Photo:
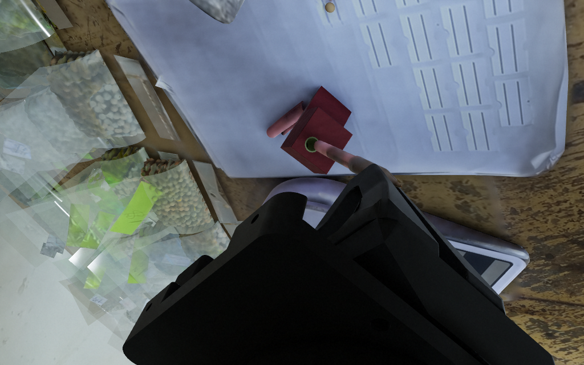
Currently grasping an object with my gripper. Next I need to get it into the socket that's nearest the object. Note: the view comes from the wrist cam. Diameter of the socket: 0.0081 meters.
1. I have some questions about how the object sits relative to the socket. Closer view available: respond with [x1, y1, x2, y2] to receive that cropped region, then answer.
[270, 100, 370, 200]
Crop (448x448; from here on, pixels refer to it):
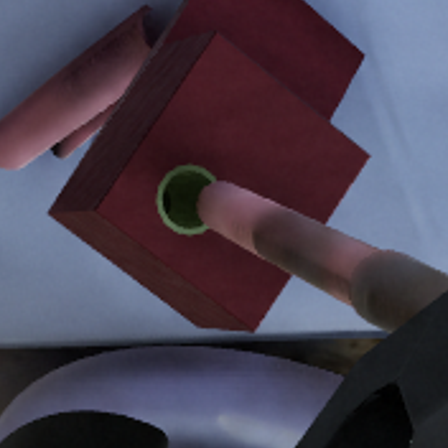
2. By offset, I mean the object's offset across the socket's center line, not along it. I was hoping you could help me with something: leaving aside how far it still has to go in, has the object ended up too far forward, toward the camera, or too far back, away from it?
back
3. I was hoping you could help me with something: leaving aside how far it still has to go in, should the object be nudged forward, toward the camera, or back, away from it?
forward
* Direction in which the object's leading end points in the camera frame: [-0.19, -0.20, 0.96]
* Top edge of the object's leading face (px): (217, 180)
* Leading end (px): (218, 204)
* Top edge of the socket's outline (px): (187, 170)
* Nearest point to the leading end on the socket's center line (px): (197, 199)
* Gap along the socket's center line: 3.0 mm
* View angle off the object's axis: 16°
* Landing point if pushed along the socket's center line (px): (210, 204)
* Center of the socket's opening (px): (189, 199)
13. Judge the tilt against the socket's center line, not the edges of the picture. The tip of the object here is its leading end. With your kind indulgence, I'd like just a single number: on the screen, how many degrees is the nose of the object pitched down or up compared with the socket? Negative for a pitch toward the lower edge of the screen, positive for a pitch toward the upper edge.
+8°
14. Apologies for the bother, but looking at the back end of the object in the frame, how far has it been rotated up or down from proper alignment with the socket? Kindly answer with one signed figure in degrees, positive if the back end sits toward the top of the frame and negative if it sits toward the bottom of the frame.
-8°
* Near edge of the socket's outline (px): (162, 201)
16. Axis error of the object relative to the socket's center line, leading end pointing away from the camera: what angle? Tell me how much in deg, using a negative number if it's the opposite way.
8
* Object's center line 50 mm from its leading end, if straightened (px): (376, 193)
